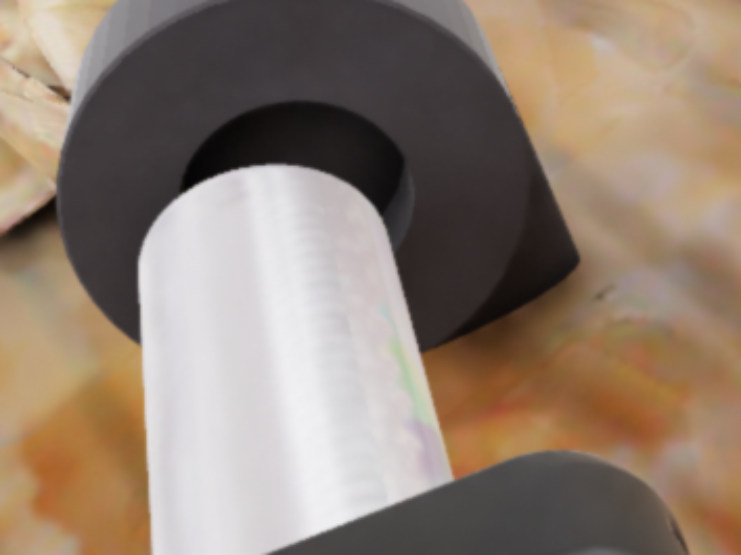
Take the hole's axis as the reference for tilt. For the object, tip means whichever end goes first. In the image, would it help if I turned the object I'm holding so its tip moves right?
Yes
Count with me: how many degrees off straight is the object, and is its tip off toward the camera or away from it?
8 degrees, toward the camera.
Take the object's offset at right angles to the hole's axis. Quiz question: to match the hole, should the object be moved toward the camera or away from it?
Away from it
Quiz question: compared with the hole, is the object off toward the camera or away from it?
Toward it
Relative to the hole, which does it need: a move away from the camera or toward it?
away
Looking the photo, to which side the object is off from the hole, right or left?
Left
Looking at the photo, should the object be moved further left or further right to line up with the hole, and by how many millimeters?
Further right, 6.2 mm
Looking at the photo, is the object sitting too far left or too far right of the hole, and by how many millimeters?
Too far left, 6.2 mm
